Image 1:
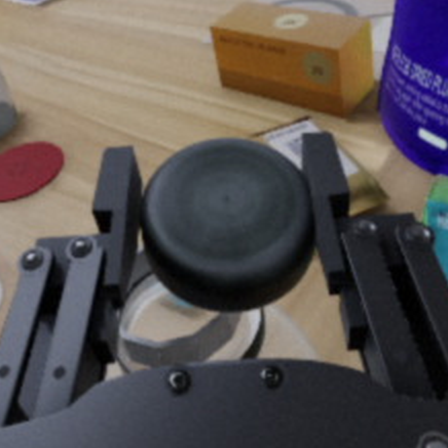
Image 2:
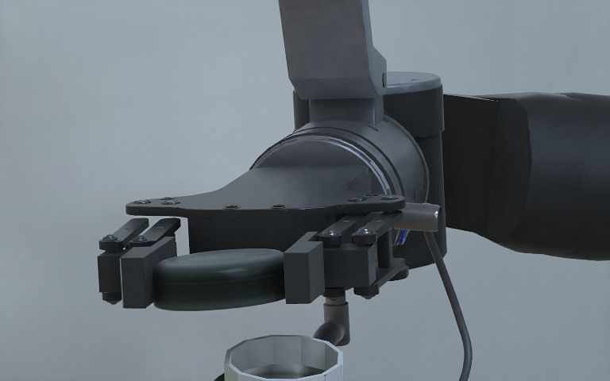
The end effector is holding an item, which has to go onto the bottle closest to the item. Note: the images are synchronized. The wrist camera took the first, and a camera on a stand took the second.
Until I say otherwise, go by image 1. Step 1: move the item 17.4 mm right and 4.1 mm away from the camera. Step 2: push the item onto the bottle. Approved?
No. That move goes the wrong way. Swing the item's tail end 4 degrees left and 14 degrees away from the camera, pivoting on its bottom. Move the item 17.4 mm left and 4.1 mm away from the camera. Then push it straight on.
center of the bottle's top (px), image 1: (170, 284)
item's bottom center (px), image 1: (228, 230)
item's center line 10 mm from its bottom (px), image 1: (227, 205)
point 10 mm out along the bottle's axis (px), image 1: (162, 257)
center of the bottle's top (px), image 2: (283, 357)
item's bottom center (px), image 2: (224, 299)
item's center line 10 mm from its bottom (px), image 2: (221, 266)
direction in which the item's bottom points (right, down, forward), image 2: [0.09, 0.99, 0.09]
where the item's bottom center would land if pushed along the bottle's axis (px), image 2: (224, 352)
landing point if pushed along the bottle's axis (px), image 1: (239, 278)
